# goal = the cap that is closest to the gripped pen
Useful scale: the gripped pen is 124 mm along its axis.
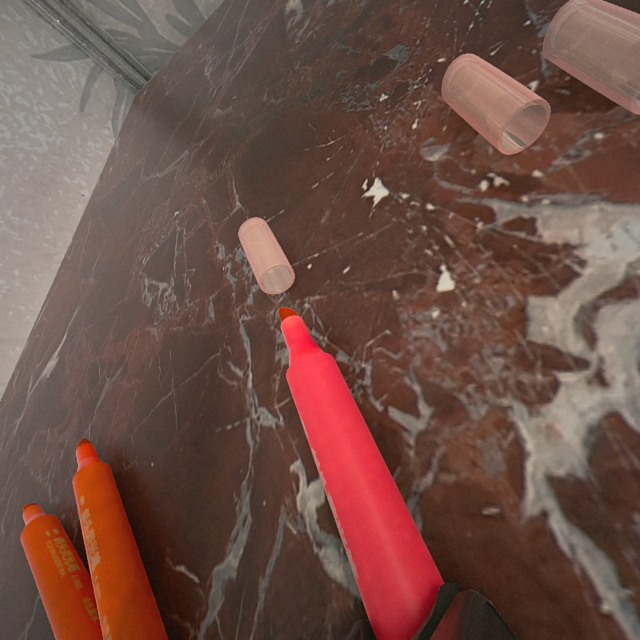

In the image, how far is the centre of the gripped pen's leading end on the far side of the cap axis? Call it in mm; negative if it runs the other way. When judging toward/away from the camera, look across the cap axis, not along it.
-3.0
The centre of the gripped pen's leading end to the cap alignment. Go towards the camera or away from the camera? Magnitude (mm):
away, 3.0 mm
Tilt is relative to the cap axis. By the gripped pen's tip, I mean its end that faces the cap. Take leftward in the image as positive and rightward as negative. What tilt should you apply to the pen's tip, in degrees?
2°
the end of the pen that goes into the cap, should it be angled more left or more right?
left
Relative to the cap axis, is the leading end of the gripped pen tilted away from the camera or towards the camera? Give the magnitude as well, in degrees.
away, 2 degrees
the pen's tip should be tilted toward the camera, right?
yes
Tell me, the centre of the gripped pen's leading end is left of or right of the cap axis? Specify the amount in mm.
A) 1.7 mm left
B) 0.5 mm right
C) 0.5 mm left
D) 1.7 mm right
A
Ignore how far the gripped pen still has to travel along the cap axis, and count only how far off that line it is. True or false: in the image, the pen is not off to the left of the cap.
False
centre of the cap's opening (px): (277, 280)
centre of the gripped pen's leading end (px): (285, 309)
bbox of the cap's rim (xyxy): [262, 267, 291, 291]
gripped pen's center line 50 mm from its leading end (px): (342, 444)
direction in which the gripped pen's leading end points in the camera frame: [-0.34, -0.67, 0.66]
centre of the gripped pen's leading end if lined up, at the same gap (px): (292, 313)
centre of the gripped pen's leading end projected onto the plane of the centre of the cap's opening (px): (270, 276)
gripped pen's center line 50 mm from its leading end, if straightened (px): (348, 444)
